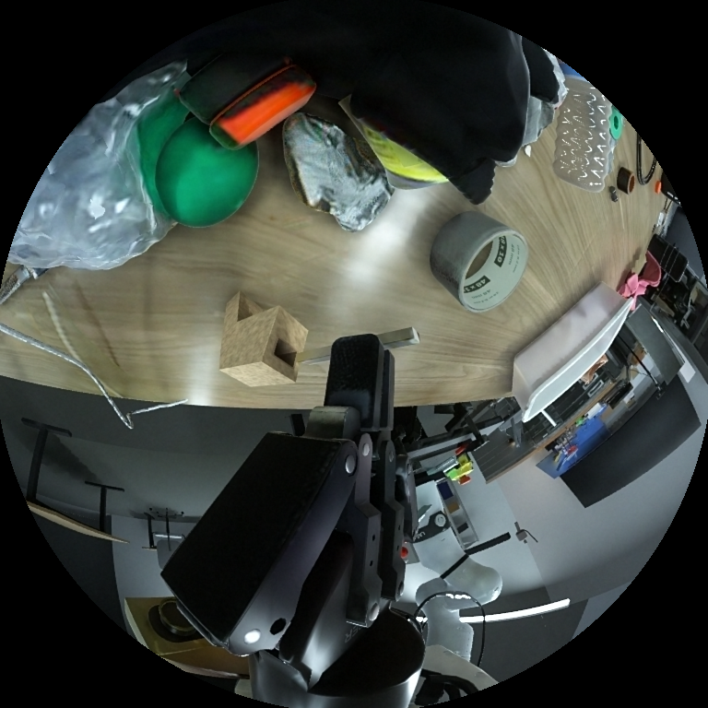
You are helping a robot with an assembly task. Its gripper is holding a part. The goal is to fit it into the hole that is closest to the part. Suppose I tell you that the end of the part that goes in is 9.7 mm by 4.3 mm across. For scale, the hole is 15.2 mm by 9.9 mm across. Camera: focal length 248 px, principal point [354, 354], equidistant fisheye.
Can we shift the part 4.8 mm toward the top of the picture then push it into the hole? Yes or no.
No. Tilt the part's back end 2.4° toward the bottom of the picture and 3.2° toward the viewer, pivoting on its leading end. Twist it 15.6° clockwise, as seen from its back end. Then make that move, and push it straight in.

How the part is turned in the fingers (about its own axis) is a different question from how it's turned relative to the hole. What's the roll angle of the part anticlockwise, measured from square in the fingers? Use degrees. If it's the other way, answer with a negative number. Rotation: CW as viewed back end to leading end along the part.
12.0

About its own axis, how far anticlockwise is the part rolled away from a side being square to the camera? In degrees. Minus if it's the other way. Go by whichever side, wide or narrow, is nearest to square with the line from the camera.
-19.2
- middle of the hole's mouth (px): [285, 352]
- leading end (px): [302, 359]
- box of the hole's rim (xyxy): [273, 337, 297, 367]
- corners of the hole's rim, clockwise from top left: [278, 337], [297, 351], [293, 367], [273, 354]
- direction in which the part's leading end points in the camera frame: [-0.88, 0.18, 0.43]
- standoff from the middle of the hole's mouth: 11.5 mm
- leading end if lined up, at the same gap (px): [301, 349]
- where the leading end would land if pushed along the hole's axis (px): [286, 362]
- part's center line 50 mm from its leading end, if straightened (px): [398, 343]
